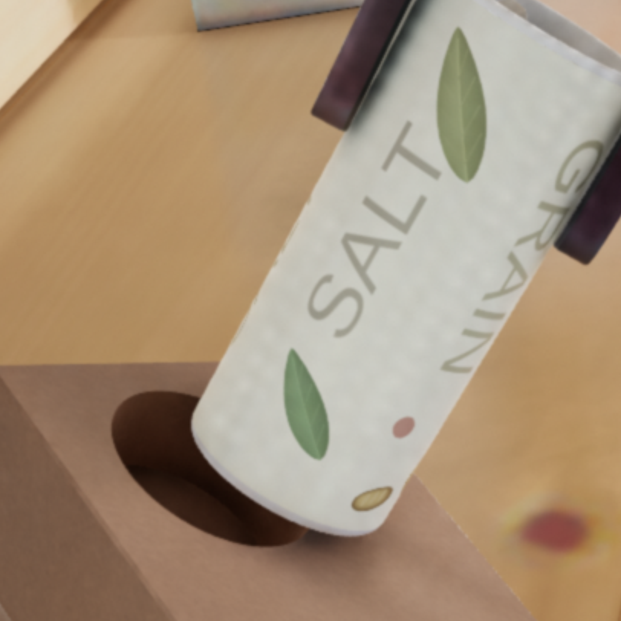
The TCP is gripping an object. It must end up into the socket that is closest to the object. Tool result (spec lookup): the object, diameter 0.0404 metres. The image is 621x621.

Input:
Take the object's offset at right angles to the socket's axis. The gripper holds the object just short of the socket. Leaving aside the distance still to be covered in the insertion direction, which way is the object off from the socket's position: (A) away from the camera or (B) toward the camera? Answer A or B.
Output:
A

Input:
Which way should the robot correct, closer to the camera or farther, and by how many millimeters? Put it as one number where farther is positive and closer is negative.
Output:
-5.3 mm
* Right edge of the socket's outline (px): (310, 526)
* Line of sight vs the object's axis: 69°
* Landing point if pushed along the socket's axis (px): (276, 487)
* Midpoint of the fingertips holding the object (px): (455, 182)
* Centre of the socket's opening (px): (215, 466)
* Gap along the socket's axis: 3.2 mm

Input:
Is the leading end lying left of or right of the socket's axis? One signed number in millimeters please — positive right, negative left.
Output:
11.7

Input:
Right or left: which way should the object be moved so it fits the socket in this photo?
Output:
left
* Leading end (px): (284, 475)
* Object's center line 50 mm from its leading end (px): (419, 240)

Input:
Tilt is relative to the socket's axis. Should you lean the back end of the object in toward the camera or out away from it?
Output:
toward

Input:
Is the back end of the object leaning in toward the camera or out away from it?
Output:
away
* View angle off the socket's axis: 58°
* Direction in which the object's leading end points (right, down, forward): [-0.47, 0.76, 0.45]
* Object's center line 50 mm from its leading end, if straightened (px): (420, 259)
